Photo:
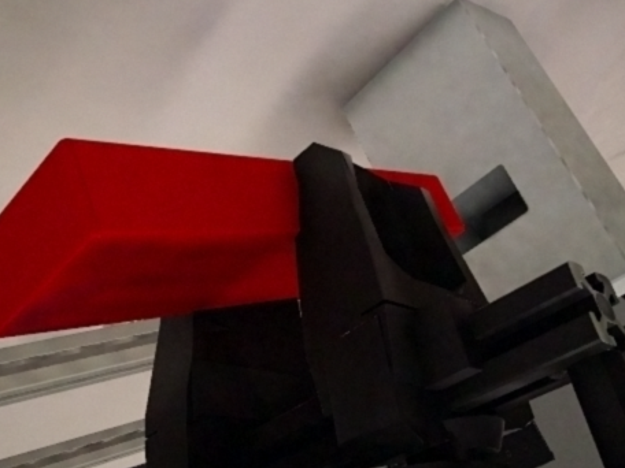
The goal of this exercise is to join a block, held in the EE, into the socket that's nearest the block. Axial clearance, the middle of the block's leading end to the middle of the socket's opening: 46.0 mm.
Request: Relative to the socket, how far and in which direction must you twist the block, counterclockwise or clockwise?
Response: Twist it 2° counterclockwise.

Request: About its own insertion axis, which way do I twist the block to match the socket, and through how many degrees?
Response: Counterclockwise, through 2 degrees.

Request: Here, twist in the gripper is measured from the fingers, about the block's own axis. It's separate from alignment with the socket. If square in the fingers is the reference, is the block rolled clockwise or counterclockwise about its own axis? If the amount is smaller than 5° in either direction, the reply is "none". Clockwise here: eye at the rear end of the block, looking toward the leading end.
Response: none

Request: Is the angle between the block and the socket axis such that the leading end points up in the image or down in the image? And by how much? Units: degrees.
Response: 0°

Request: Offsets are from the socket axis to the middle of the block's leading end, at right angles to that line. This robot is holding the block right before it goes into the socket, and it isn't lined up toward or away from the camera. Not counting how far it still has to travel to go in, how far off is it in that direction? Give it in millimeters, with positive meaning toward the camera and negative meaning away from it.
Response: +9.2 mm

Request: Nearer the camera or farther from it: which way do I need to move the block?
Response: Farther from it.

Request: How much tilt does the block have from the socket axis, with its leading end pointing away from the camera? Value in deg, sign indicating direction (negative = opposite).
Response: 4

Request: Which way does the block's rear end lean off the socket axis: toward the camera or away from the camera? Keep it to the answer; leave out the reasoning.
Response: toward

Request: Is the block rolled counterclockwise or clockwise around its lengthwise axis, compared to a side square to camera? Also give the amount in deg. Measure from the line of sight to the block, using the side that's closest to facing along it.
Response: 29° counterclockwise

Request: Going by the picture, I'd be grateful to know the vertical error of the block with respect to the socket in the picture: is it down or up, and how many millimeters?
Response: Down, 5.0 mm

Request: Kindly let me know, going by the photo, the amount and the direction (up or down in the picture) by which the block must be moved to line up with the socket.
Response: Up, 5.0 mm

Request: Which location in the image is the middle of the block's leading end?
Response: (404, 234)

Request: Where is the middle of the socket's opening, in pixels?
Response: (473, 216)

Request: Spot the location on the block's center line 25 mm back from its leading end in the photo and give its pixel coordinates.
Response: (339, 235)

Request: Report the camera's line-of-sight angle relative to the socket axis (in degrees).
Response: 30

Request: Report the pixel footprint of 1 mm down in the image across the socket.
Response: 3.5

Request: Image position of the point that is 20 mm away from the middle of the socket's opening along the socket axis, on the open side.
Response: (434, 215)

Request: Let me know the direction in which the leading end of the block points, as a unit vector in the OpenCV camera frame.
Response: [0.64, 0.01, 0.77]

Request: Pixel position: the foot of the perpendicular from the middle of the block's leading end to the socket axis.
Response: (373, 213)

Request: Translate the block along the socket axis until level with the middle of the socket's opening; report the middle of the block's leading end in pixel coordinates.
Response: (502, 234)
